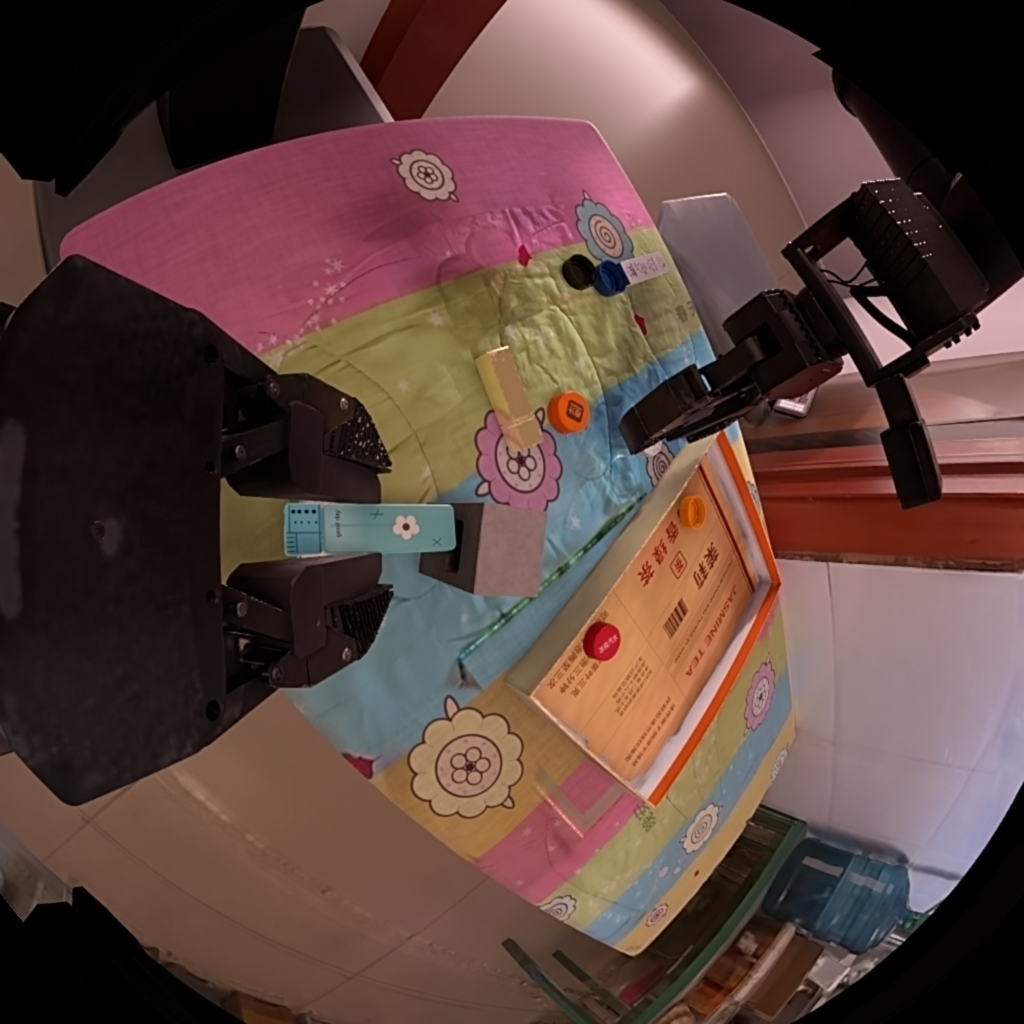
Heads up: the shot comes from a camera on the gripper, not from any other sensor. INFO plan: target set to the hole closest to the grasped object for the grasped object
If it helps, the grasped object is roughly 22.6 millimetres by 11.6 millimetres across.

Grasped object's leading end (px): (451, 527)
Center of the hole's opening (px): (454, 546)
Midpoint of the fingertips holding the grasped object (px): (373, 527)
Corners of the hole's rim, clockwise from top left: (450, 519), (464, 520), (458, 575), (444, 571)
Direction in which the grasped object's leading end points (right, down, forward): [0.85, 0.00, 0.53]
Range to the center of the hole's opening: 22.5 cm
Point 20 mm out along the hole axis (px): (417, 542)
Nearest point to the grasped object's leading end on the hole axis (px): (447, 546)
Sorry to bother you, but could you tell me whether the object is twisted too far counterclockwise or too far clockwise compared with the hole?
Counterclockwise
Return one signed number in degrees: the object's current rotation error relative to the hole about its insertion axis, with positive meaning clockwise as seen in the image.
-10.4
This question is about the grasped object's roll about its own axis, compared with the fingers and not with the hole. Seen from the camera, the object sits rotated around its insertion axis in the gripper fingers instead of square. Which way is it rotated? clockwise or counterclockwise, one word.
counterclockwise
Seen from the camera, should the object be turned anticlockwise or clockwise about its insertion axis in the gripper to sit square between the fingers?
Clockwise
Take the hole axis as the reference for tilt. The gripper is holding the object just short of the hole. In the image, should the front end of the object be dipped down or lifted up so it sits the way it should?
down
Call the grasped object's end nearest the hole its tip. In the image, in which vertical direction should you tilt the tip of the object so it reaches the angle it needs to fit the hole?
Down
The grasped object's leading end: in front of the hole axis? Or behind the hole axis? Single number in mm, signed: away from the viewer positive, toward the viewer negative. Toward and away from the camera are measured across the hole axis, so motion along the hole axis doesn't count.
-3
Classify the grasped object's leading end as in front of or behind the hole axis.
In front
